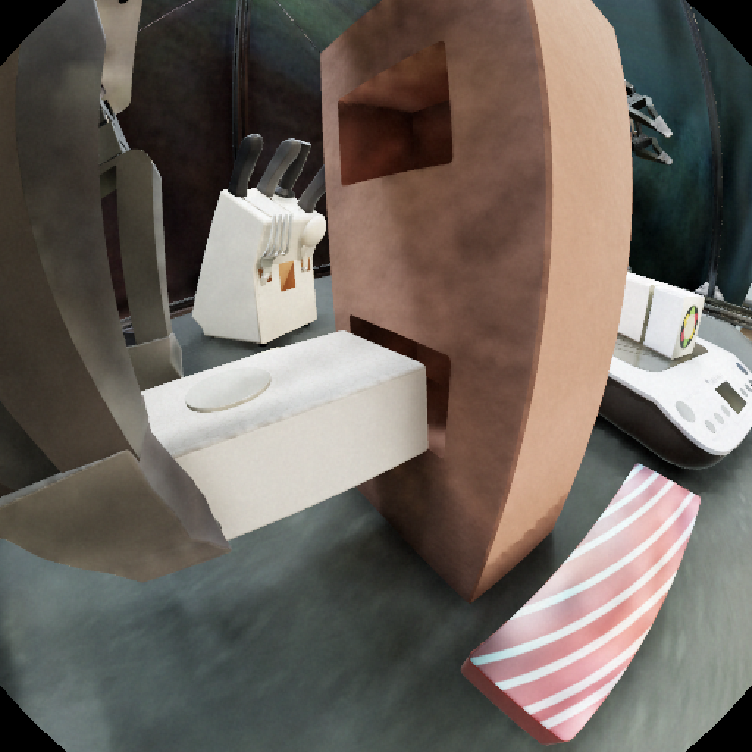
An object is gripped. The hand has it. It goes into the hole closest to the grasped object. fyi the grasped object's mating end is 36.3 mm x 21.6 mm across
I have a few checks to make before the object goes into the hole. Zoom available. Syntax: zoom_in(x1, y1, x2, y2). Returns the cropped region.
zoom_in(70, 160, 500, 590)
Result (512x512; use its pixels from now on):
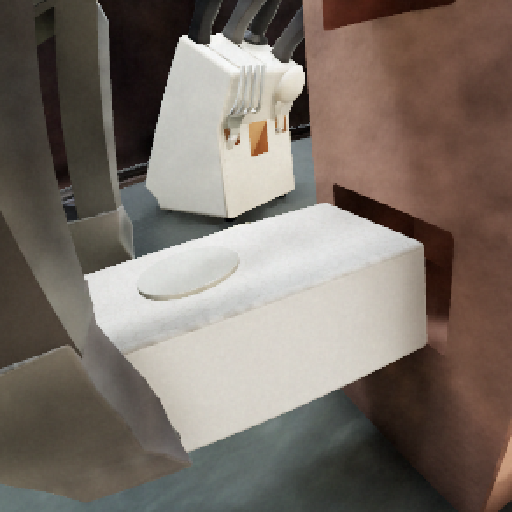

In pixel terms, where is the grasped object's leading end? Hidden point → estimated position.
(372, 265)

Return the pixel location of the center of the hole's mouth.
(383, 260)

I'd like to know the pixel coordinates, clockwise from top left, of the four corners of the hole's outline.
(332, 182), (454, 234), (445, 357), (339, 276)

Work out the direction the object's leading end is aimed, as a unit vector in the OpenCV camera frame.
[0.84, -0.29, 0.45]

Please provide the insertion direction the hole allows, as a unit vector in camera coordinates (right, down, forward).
[0.84, -0.27, 0.47]

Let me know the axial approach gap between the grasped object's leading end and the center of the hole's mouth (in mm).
1 mm

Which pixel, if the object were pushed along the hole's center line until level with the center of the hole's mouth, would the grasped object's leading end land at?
(377, 264)

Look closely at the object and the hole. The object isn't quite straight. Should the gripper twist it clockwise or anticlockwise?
clockwise

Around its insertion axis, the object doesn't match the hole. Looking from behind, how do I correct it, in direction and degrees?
Clockwise by 3°

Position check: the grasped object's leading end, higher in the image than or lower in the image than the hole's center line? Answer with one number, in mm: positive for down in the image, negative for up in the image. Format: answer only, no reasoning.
0

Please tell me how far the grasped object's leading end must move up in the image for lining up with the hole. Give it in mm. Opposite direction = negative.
0

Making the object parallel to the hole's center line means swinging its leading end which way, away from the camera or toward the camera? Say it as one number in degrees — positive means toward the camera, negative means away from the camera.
-1

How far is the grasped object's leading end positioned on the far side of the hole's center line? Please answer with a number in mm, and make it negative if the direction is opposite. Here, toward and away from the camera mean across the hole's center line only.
3

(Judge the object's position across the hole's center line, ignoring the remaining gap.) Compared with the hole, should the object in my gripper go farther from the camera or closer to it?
It should go closer to the camera.

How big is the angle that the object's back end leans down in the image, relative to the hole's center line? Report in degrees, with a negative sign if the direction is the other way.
1

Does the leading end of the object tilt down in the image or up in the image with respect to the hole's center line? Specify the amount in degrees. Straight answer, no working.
up, 1°

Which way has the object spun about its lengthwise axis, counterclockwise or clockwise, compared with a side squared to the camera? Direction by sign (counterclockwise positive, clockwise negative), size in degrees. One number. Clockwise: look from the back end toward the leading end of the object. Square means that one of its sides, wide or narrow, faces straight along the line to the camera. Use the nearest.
-29
